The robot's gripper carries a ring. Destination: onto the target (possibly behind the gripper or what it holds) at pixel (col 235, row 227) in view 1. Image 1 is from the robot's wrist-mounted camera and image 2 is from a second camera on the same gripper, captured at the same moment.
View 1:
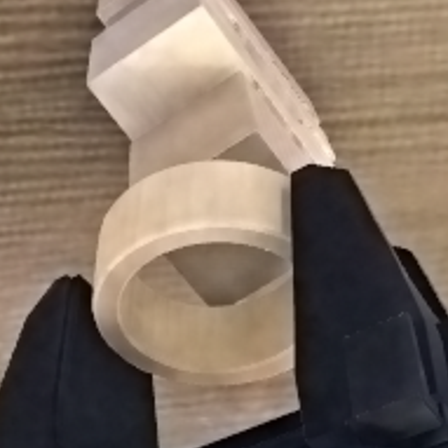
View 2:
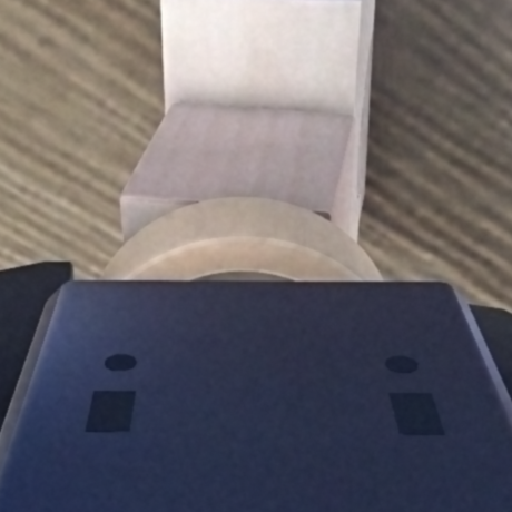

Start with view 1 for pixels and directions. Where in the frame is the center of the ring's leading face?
[214, 247]

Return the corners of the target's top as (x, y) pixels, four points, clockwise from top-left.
[125, 213], [257, 127], [343, 241], [215, 319]

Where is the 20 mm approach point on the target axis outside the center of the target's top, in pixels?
[247, 289]

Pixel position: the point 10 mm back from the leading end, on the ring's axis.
[216, 291]

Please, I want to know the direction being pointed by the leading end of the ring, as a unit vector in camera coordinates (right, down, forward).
[0.02, -0.61, 0.79]

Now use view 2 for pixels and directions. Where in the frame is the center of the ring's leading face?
[239, 343]

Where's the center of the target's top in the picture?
[224, 294]

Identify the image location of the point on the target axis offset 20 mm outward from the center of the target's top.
[193, 383]

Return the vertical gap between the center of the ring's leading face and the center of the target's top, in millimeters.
7.1 mm

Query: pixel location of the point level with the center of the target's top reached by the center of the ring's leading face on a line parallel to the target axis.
[248, 313]

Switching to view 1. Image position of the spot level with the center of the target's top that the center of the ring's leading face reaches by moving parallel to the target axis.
[211, 226]

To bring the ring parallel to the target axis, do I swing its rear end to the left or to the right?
right

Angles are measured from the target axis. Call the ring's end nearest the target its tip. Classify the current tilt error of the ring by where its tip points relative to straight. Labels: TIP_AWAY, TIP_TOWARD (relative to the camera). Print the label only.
TIP_TOWARD

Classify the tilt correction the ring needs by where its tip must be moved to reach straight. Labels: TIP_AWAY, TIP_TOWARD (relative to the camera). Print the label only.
TIP_AWAY

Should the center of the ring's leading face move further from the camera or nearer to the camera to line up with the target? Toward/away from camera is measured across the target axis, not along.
further

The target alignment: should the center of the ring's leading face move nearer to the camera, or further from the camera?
further

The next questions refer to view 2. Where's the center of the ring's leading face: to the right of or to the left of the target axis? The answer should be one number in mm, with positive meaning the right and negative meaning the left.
4.0

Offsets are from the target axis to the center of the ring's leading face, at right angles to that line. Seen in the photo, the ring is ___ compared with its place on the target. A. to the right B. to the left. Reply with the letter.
A

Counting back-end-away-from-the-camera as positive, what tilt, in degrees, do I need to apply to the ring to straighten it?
14 degrees

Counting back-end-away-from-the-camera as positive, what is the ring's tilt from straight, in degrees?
-14 degrees
